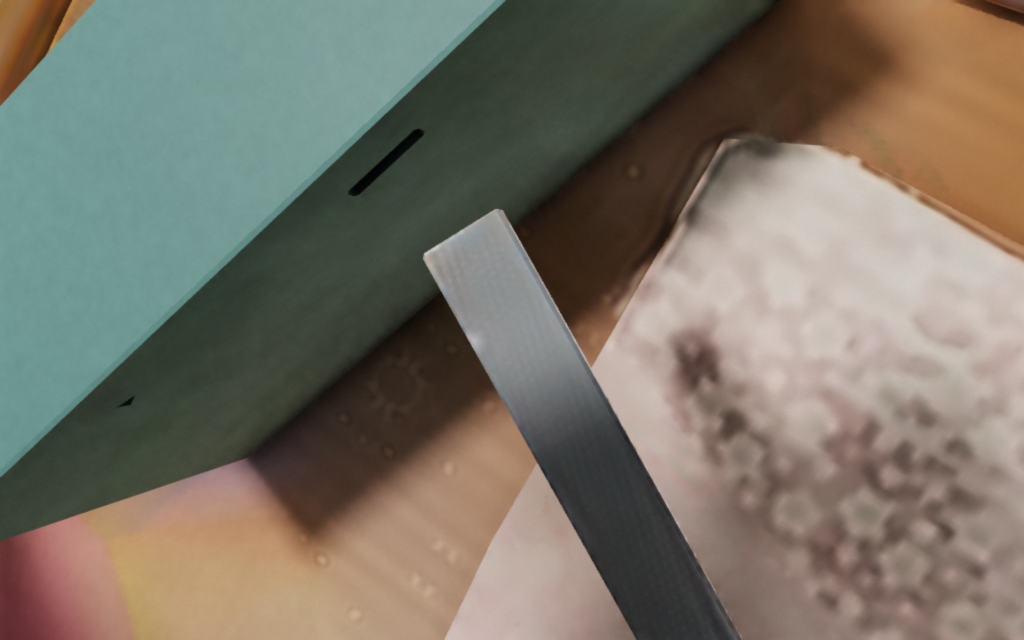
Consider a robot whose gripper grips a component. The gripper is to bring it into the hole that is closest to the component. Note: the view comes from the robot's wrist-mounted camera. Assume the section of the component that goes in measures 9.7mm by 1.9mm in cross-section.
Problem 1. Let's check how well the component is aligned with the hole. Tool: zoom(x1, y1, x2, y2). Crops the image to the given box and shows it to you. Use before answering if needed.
zoom(270, 0, 840, 570)
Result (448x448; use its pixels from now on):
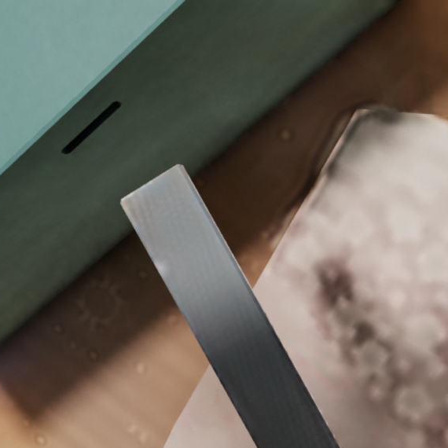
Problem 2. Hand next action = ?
Tilt the component's back end 8° right and 8° towards the camera, pivoting on its leading end. Move the component 1.9 mm left and 3.4 mm away from the camera. Then slide it straight in.
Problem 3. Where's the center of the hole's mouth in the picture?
[91, 128]
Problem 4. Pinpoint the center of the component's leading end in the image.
[149, 181]
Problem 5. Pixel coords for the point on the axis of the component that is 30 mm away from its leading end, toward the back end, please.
[263, 383]
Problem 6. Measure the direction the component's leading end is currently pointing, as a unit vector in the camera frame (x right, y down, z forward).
[-0.49, -0.87, 0.00]
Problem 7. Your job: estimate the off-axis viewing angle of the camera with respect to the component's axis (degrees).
84°
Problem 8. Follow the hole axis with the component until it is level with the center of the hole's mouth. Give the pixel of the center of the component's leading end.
[96, 112]
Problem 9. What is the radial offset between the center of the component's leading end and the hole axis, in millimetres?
3.9 mm
